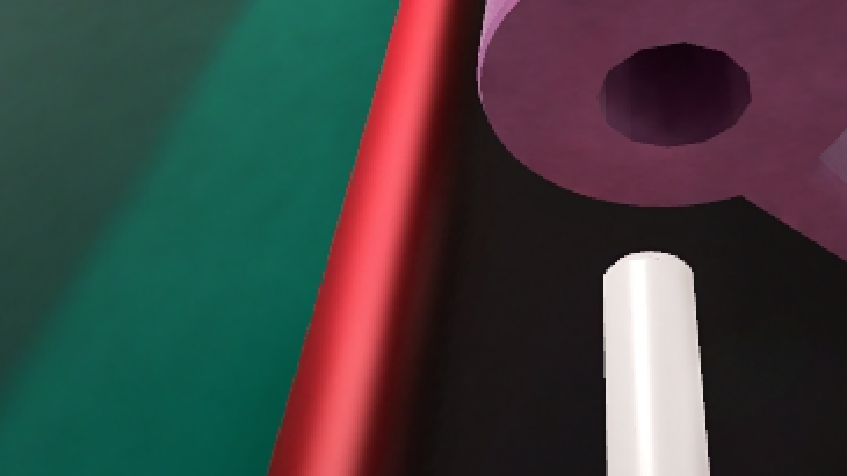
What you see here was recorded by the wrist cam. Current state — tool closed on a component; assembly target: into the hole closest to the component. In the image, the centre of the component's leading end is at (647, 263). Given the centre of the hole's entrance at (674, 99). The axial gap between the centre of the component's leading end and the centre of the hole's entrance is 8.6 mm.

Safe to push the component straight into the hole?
Not yet. Swing the component's back end 9 degrees nearer to the camera, pivoting on its leading end. Shift the component 2 mm to the right and 3 mm nearer to the camera. Then guide it straight in.
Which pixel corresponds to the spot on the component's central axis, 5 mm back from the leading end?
(652, 359)
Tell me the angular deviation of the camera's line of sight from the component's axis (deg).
70
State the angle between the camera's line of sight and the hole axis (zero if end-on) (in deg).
48
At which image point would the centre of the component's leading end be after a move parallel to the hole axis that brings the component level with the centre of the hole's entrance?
(641, 136)
